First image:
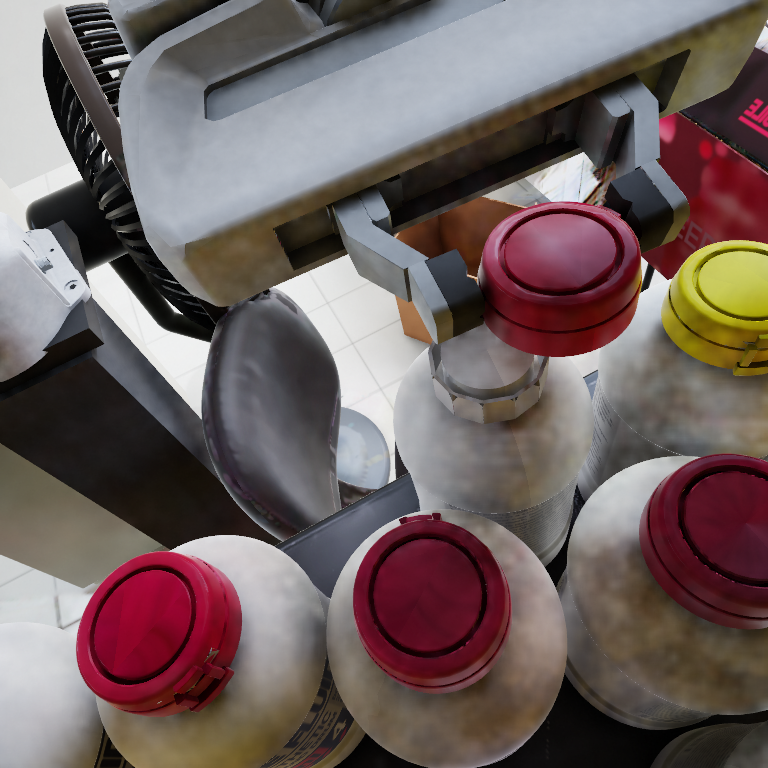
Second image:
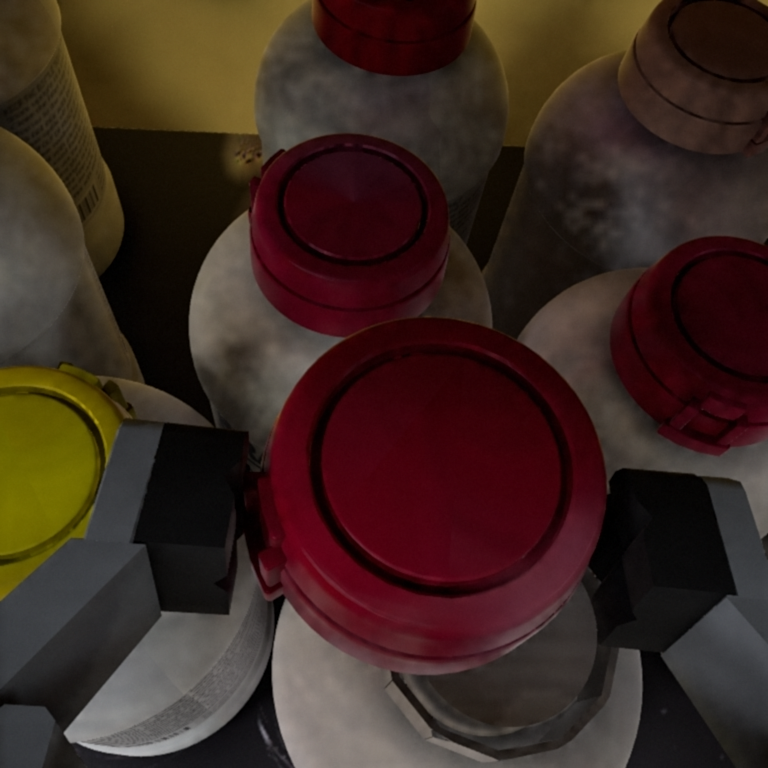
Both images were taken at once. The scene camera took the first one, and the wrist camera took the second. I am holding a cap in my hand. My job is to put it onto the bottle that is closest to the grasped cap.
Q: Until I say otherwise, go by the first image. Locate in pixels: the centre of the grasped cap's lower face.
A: (557, 293)
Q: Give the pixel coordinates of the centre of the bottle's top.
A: (486, 349)
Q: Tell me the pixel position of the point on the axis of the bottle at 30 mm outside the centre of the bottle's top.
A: (483, 289)
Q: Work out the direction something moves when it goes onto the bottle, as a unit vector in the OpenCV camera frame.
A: [0.18, 0.54, 0.82]
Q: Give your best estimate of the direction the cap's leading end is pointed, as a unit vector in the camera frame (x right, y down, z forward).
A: [0.19, 0.54, 0.82]
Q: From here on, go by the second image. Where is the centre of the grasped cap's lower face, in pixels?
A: (413, 508)
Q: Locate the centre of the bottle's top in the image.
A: (504, 623)
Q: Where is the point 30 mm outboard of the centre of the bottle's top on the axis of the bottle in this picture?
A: (557, 582)
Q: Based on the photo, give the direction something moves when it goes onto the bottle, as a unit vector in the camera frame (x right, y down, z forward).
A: [-0.09, 0.45, 0.89]
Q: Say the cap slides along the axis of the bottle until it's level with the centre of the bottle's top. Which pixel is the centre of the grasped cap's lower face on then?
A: (393, 556)
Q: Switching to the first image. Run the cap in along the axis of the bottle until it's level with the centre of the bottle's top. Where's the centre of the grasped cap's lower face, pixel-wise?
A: (552, 348)
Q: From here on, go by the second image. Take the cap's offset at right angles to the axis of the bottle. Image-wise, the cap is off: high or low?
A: High
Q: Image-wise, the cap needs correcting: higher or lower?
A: Lower
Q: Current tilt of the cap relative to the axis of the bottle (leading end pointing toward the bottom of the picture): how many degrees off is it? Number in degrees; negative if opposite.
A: 0
